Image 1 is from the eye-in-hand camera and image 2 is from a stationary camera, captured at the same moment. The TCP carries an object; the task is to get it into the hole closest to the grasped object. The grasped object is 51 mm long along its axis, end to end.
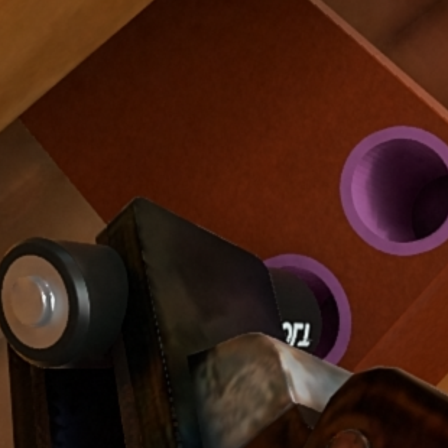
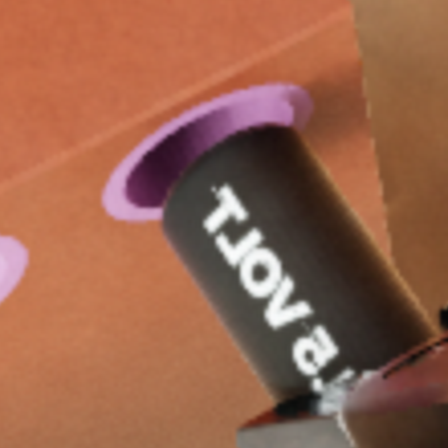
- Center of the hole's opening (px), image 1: (292, 316)
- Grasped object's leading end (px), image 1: (283, 316)
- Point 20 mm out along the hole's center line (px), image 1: (213, 296)
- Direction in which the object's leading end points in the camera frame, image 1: [0.57, 0.05, 0.82]
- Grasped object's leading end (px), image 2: (224, 172)
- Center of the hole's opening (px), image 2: (209, 153)
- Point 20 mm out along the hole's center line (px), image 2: (335, 386)
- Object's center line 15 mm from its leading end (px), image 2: (338, 332)
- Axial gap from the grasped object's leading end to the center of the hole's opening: 1.8 mm
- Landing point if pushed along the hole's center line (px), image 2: (213, 152)
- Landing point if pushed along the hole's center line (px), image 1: (290, 318)
